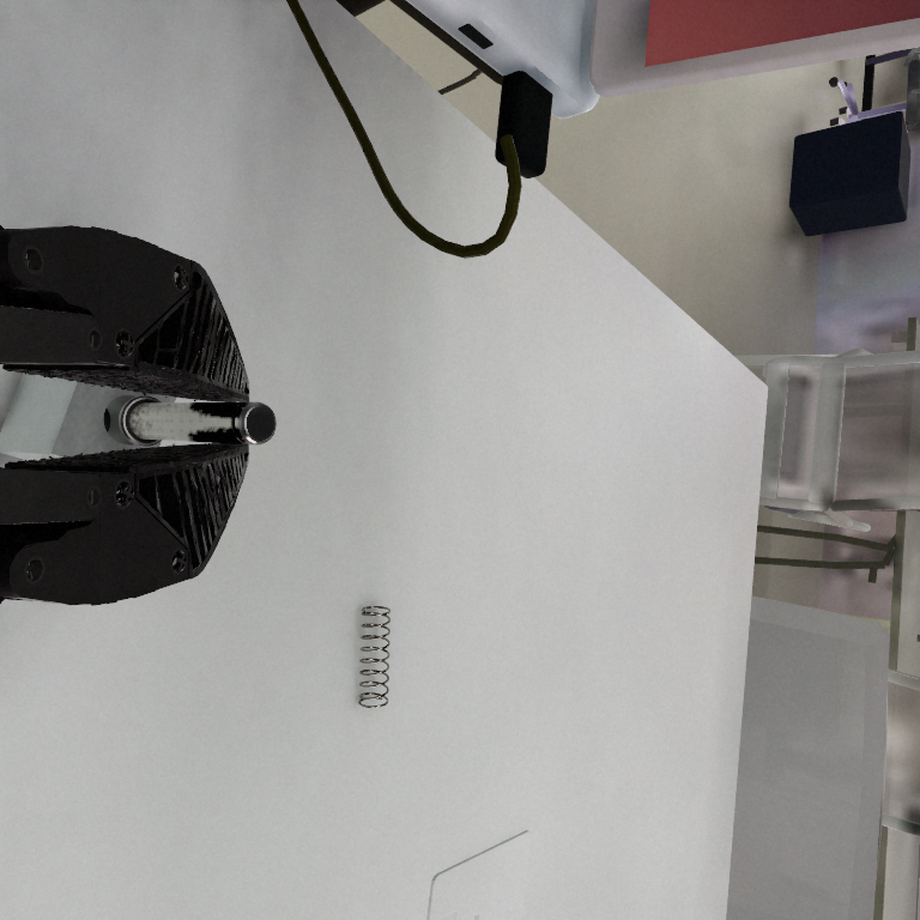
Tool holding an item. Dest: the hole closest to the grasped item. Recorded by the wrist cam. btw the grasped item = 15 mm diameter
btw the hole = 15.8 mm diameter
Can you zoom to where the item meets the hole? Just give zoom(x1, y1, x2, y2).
zoom(60, 340, 270, 550)
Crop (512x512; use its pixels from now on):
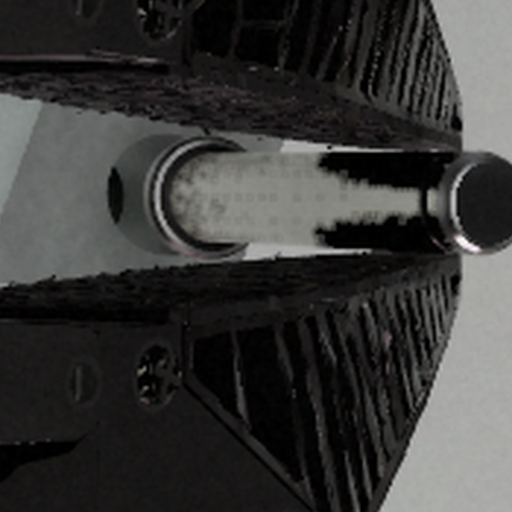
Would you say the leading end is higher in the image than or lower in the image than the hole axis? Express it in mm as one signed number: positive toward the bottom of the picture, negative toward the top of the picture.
0.4
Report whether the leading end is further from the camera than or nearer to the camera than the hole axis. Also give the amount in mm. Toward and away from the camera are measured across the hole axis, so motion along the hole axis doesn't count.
Nearer, 3.7 mm
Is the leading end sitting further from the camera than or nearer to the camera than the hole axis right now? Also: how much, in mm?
Nearer, 3.7 mm
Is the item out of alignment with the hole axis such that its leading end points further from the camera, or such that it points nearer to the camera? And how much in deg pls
Nearer, 0.6°
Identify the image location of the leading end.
(203, 197)
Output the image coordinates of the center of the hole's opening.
(169, 195)
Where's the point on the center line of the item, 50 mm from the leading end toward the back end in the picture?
(446, 202)
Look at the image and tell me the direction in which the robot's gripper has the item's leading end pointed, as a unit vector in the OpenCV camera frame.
[-0.79, -0.05, 0.62]
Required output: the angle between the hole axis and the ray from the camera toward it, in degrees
25.7°
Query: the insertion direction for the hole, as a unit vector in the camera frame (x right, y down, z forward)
[-0.78, -0.03, 0.62]
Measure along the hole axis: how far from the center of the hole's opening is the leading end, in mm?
16.3 mm
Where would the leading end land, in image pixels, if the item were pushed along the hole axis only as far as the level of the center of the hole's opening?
(140, 198)
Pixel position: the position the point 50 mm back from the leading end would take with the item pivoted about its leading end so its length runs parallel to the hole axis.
(442, 196)
